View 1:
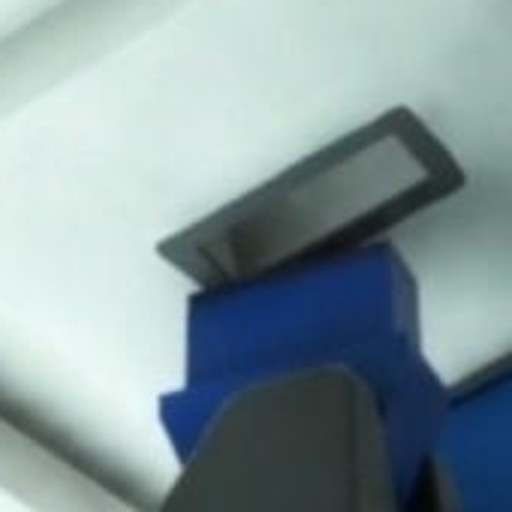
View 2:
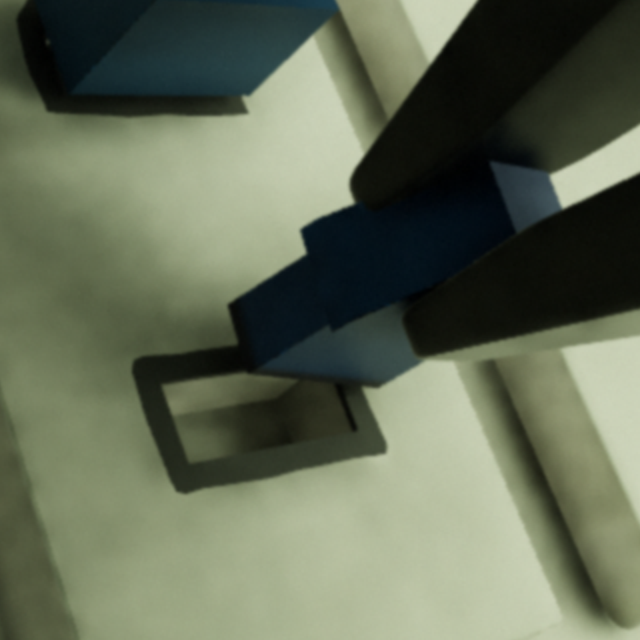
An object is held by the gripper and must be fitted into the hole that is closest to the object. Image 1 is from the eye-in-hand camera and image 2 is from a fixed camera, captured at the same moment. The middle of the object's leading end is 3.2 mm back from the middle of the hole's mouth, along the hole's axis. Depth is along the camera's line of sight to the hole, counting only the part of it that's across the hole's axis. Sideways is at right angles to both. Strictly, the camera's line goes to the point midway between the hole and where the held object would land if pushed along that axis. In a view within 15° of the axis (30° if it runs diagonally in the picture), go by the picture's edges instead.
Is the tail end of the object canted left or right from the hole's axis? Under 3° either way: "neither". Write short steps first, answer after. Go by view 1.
Leading end at (302, 288)
10 mm back along its center line: (303, 389)
If it were straight, that would be at (328, 381)
The difference has a component of 26.2 px left
At about 12.54 px/mm, that's 26.2 / 12.54 = 2.1 mm
Its tail end leans asin(2.1 / 10) = 12° that way, so its leading end points right
Answer: Left
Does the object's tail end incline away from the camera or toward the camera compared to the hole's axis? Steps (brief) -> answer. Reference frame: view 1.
If it were straight, the object would be seen about 50° from end-on
It's seen about 54° from end-on
Its tail end leans 54 - 50 = 4° away from the camera, so its leading end points toward the camera
Answer: Away
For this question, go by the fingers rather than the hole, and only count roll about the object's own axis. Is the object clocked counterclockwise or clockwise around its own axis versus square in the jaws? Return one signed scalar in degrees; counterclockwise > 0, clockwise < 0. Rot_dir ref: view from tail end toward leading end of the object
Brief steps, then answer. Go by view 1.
Across its leading end, its midline runs from (204, 314) to (403, 260)
Square in the fingers, that would run from (209, 319) to (399, 254)
So it's rolled about 5° clockwise
Answer: -5
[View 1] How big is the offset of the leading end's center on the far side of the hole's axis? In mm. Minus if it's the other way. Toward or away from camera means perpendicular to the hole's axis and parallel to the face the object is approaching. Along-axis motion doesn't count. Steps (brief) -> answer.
View 1: leading end at (302, 288), hole at (314, 214)
View 2: leading end at (305, 347), hole at (263, 407)
Let g be the gap along the axis, d the offset away from view 1's camera, and s the offset to the right in view 1
s ≈ -2.7 mm
In view 1 it looks 5.6 mm out along the axis: 0.74 g + 0.67 d + 0.01 s = 5.6
In view 2 it looks -1.9 mm across the axis (down is positive): -0.75 d - 0.66 s = -1.9
Solving: g = 3.2 mm, d = 4.9 mm
Answer: +4.9
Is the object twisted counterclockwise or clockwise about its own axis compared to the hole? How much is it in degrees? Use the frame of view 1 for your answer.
6° clockwise
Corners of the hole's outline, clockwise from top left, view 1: (192, 246), (393, 131), (435, 181), (240, 290)
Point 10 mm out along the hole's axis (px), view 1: (341, 304)
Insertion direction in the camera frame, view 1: [-0.22, -0.74, 0.63]
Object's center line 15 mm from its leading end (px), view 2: (435, 269)
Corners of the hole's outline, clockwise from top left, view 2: (158, 381), (329, 356), (359, 432), (188, 465)
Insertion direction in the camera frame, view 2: [-0.63, 0.55, 0.56]
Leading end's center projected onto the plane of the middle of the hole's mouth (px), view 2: (285, 364)
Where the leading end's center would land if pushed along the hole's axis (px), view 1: (294, 259)
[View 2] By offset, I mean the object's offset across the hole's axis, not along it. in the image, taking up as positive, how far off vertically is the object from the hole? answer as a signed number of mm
+1.8 mm
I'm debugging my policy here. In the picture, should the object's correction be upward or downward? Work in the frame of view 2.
Downward
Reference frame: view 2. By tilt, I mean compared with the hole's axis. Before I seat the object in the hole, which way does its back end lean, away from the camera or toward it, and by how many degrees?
Away from the camera, by 11 degrees.
